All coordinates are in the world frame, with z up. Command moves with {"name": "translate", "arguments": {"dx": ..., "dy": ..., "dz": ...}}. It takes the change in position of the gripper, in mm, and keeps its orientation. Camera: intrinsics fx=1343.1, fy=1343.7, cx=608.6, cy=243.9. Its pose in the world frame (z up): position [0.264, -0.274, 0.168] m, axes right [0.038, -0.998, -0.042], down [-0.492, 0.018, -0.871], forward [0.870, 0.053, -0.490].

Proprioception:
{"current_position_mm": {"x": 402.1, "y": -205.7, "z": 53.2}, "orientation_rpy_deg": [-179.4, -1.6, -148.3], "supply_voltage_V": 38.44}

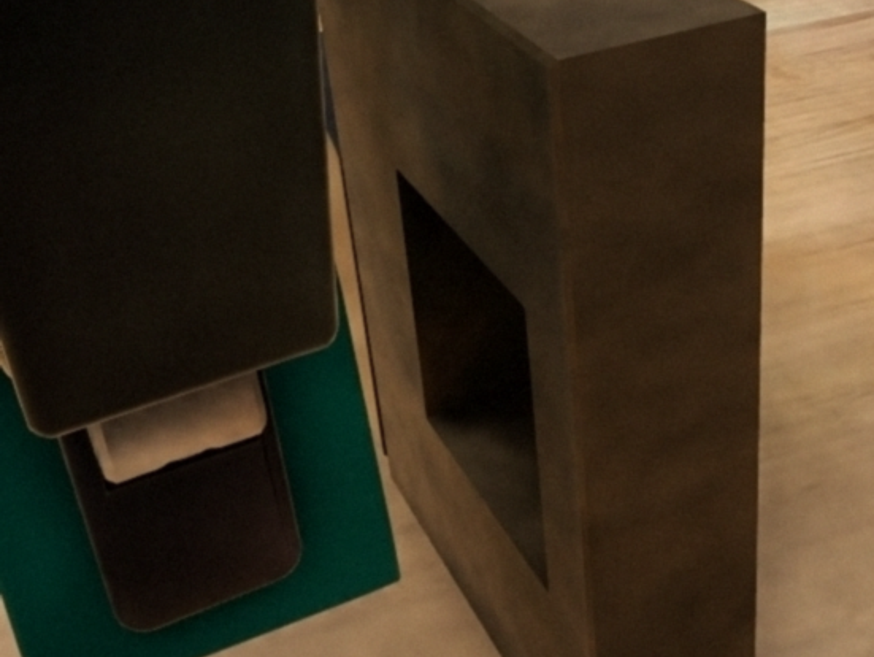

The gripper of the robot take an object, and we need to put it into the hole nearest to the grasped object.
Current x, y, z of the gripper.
{"x": 402.1, "y": -205.7, "z": 53.2}

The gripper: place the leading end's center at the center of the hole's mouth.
{"name": "translate", "arguments": {"dx": 10.3, "dy": -18.2, "dz": -8.2}}

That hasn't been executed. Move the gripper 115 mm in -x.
{"name": "translate", "arguments": {"dx": -115.0, "dy": 0.0, "dz": 0.0}}
